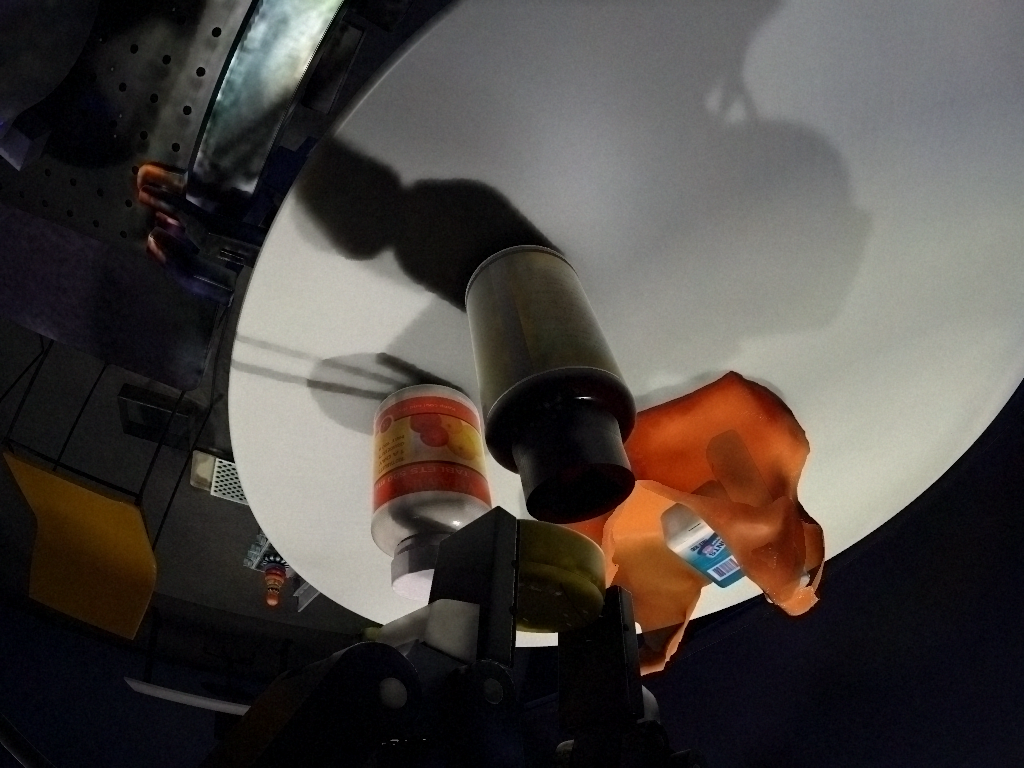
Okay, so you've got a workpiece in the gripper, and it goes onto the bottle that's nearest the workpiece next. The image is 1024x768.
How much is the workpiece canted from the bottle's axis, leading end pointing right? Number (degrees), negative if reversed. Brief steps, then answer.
Leading end at (530, 558)
10 mm back along its center line: (525, 591)
If it were straight, that would be at (537, 592)
The difference has a component of 11.2 px left
At about 3.89 px/mm, that's 11.2 / 3.89 = 2.9 mm
Its tail end leans asin(2.9 / 10) = 17° that way, so its leading end points right
Final answer: 17
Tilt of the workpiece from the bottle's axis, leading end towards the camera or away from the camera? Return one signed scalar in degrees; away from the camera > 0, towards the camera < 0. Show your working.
Leading end at (530, 558)
10 mm back along its center line: (525, 591)
If it were straight, that would be at (537, 592)
The difference has a component of 1.3 px towards the camera
At about 1.3 px/mm, that's 1.3 / 1.3 = 1.0 mm
Its tail end leans asin(1.0 / 10) = 6° that way, so its leading end points away from the camera
Final answer: 6
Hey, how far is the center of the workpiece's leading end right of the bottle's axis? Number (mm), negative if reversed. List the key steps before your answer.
Leading end at (530, 558), bottle at (581, 496)
Gap along the axis ≈ 16.9 mm
Pushed straight on, it lands at (520, 504)
Its miss has a component of 61.9 px left
Scale that way ≈ 3.48 px/mm
Offset = 61.9 / 3.48 = 17.8 mm
Final answer: -17.8
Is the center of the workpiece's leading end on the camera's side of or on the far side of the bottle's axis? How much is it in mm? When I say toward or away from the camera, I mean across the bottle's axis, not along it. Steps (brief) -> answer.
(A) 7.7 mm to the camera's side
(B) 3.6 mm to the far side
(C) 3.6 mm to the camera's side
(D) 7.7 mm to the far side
Leading end at (530, 558), bottle at (581, 496)
Gap along the axis ≈ 16.9 mm
Pushed straight on, it lands at (520, 504)
Its miss has a component of 6.0 px towards the camera
Scale that way ≈ 1.69 px/mm
Offset = 6.0 / 1.69 = 3.6 mm
Final answer: C
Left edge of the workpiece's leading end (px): (459, 554)
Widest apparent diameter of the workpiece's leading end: 150 px
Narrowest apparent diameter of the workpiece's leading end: 67 px
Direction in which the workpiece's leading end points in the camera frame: [0.15, -0.67, 0.73]
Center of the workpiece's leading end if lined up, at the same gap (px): (595, 547)
